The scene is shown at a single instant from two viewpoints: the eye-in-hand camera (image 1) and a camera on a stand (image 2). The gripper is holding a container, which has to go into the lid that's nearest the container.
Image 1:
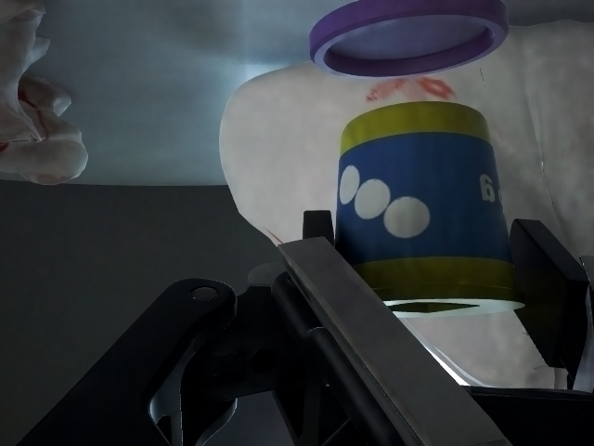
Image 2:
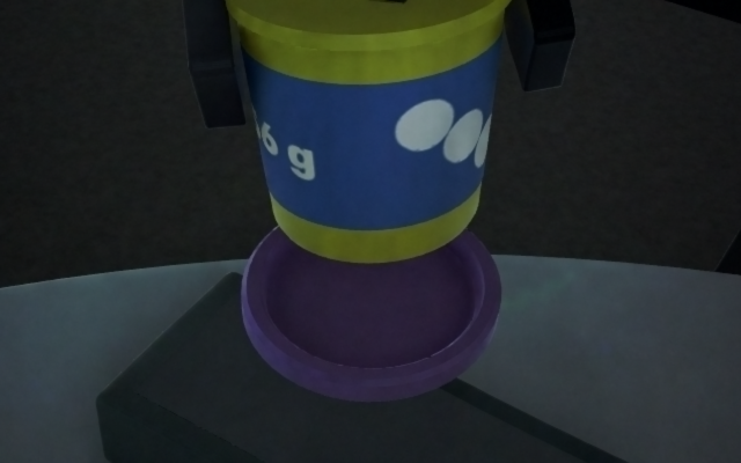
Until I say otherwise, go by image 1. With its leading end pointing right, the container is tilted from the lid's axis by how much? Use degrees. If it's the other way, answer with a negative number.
1
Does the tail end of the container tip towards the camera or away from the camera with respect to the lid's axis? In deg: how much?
towards, 10°
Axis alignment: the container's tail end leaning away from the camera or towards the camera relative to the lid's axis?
towards
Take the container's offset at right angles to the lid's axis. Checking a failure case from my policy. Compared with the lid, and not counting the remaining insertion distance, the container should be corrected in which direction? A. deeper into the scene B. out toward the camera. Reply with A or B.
B
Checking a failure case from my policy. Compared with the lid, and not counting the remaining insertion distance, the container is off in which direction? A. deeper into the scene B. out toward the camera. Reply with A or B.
A
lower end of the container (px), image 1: (412, 129)
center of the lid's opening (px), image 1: (406, 51)
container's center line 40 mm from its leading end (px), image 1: (421, 281)
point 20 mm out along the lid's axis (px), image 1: (412, 125)
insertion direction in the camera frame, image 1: [-0.06, -1.00, 0.06]
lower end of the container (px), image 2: (376, 205)
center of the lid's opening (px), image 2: (371, 281)
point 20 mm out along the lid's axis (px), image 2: (374, 206)
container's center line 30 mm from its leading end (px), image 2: (370, 58)
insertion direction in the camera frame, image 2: [-0.03, 0.72, 0.70]
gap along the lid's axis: 20.9 mm
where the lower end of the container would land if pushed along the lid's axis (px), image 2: (372, 283)
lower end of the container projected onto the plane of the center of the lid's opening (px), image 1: (407, 51)
